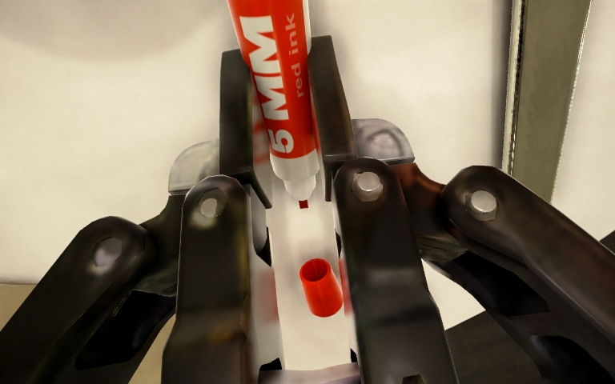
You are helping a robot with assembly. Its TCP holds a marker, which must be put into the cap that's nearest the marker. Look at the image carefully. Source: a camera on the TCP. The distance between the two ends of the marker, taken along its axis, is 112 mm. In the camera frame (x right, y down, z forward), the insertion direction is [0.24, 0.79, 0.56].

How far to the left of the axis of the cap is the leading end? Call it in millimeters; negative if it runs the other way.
-4.6
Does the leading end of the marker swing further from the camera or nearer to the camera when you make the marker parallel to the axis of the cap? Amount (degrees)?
Nearer, 14 deg
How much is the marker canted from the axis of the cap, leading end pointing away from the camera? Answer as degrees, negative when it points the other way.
14
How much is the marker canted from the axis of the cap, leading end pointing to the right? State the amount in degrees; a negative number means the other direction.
-5
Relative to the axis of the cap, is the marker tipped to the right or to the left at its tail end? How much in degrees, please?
Right, 5 deg
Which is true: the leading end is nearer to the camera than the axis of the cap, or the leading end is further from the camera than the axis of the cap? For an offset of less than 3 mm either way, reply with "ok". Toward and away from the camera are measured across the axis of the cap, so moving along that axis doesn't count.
ok
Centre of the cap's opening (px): [314, 270]
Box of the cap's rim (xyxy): [302, 260, 327, 281]
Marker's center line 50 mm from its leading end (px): [282, 86]
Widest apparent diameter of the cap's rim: 27 px
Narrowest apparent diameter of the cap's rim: 20 px
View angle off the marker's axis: 40 deg
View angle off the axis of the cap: 41 deg
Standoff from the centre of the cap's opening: 35.8 mm
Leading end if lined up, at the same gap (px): [293, 211]
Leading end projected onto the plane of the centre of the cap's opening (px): [323, 265]
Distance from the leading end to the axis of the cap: 4.7 mm
